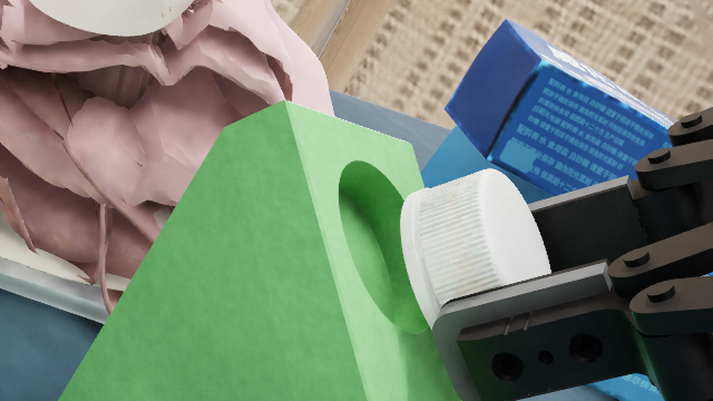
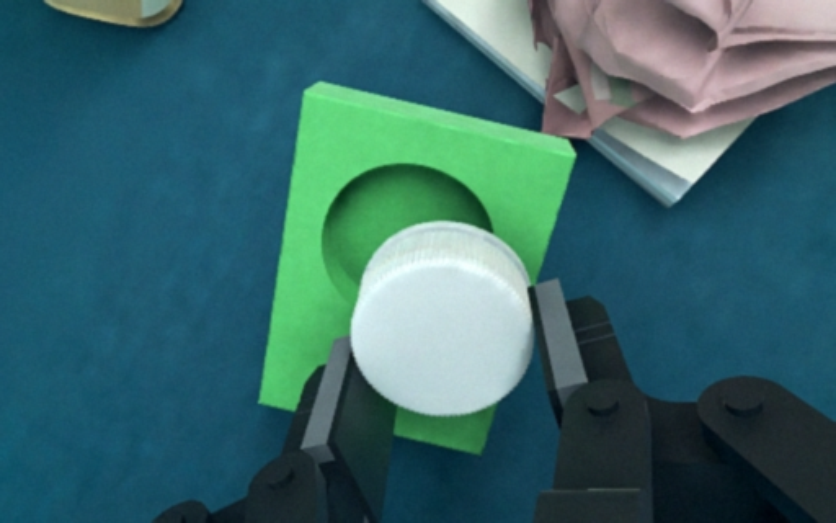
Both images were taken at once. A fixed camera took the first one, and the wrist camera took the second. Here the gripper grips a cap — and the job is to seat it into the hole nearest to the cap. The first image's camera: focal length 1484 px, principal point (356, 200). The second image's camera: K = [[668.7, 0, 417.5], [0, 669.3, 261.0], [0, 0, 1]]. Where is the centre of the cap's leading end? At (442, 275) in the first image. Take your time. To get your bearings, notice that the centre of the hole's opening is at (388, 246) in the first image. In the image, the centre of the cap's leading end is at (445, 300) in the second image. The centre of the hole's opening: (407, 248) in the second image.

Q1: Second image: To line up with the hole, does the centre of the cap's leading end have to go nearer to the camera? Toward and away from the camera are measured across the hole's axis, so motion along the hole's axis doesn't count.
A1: yes
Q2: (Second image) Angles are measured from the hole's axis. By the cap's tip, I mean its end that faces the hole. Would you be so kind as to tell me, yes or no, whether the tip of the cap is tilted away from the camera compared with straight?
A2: No
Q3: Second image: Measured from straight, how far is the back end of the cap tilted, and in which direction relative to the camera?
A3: 2°, away from the camera
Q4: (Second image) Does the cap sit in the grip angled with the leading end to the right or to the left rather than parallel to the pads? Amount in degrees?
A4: 0°
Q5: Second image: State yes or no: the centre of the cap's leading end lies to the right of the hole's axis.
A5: yes
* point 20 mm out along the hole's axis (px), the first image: (471, 213)
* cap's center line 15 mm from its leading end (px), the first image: (505, 254)
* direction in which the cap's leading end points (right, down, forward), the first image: [-0.86, 0.32, 0.39]
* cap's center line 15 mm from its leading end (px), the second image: (441, 335)
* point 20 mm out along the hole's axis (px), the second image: (396, 286)
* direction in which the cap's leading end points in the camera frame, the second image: [0.08, -0.42, 0.91]
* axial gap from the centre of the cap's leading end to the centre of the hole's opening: 6 mm
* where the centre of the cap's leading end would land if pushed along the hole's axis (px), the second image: (446, 290)
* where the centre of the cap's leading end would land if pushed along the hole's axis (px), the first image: (420, 283)
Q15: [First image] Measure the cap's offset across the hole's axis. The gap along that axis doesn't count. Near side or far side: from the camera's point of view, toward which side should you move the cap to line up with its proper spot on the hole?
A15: Near side
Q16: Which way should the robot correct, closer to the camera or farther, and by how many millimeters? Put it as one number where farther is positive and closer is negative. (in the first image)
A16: -9 mm
